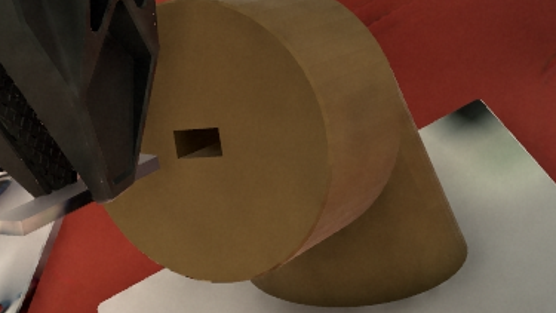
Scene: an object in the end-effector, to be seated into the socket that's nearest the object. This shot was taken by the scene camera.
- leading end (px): [149, 159]
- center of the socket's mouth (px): [197, 143]
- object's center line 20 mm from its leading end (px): [60, 201]
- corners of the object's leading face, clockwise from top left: [136, 152], [161, 152], [163, 165], [138, 165]
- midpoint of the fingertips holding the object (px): [80, 200]
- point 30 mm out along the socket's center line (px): [82, 189]
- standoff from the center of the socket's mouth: 13.7 mm
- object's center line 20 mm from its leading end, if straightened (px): [66, 191]
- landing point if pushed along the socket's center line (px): [198, 139]
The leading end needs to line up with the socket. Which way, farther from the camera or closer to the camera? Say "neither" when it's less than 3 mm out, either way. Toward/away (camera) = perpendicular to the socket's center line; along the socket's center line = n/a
neither
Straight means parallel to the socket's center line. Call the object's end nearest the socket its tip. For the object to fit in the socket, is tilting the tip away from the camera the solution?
Yes
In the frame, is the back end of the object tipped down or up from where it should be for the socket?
down
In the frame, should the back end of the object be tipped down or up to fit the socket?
up
